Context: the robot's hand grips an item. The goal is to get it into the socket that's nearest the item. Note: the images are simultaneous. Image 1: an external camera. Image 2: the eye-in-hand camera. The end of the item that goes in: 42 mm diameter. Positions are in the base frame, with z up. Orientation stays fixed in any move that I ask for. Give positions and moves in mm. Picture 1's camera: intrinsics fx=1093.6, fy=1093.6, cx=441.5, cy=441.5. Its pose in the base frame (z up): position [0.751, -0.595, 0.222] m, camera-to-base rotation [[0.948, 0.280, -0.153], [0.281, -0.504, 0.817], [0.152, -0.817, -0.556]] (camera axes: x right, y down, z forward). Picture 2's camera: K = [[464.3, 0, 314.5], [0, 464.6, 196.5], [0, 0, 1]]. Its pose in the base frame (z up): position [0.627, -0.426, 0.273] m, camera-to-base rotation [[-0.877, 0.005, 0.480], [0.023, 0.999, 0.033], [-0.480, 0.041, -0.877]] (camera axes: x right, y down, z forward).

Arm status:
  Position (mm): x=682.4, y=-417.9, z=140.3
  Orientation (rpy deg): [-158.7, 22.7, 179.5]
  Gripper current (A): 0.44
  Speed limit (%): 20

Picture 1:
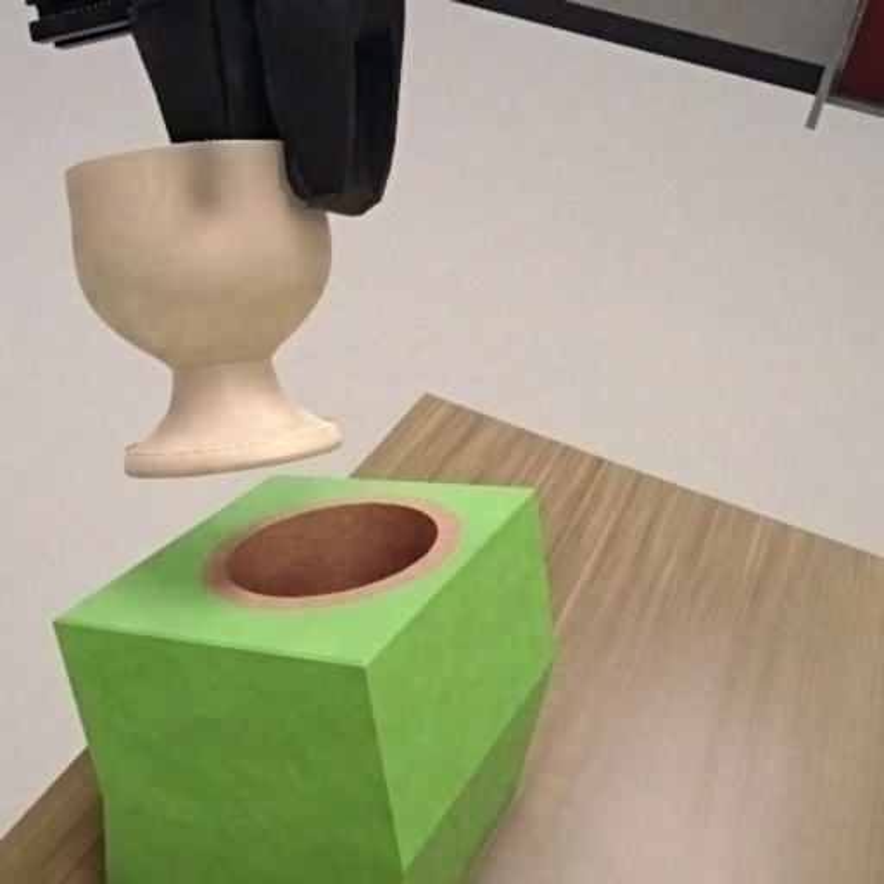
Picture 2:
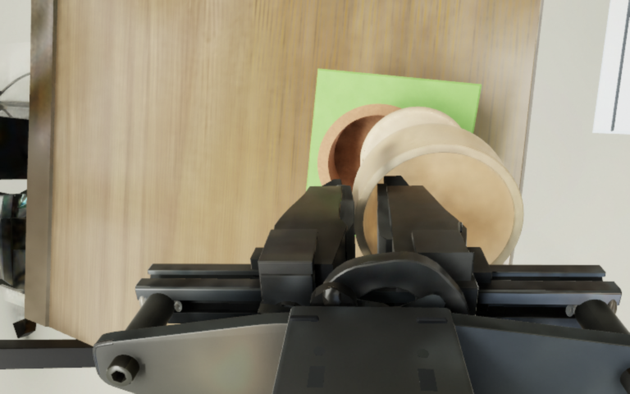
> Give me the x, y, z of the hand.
x=682.4, y=-417.9, z=140.3
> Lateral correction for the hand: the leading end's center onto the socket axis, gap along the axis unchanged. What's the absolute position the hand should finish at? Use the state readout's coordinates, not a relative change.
x=696.5, y=-413.5, z=144.8
